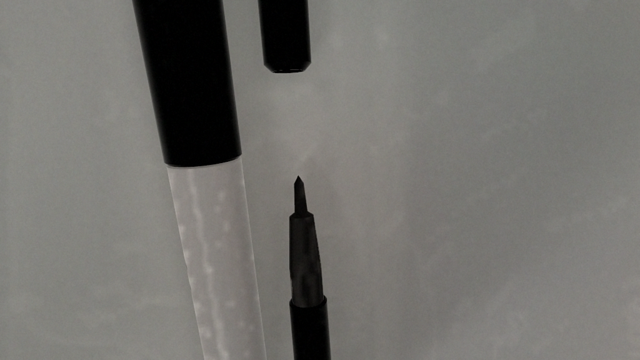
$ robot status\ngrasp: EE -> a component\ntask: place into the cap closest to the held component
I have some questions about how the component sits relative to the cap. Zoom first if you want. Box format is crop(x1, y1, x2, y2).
crop(180, 20, 460, 300)
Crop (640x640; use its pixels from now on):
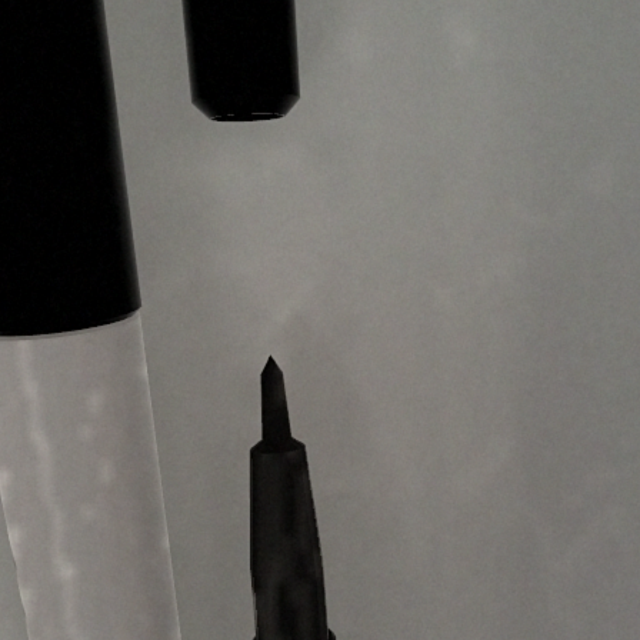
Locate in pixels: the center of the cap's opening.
(247, 117)
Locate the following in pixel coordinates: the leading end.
(270, 354)
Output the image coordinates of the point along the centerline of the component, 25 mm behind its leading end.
(288, 581)
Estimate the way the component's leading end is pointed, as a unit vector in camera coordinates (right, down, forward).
[-0.07, -0.99, -0.09]
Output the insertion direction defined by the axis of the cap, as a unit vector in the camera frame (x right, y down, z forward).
[-0.05, -0.96, -0.26]
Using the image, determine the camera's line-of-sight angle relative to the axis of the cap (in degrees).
85°
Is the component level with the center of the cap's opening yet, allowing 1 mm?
no
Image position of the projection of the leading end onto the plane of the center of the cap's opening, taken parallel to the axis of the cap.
(253, 119)
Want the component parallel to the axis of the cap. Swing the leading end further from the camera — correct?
no
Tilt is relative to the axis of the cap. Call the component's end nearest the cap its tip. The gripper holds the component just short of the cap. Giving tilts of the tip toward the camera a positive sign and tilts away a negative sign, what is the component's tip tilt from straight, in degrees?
-10°
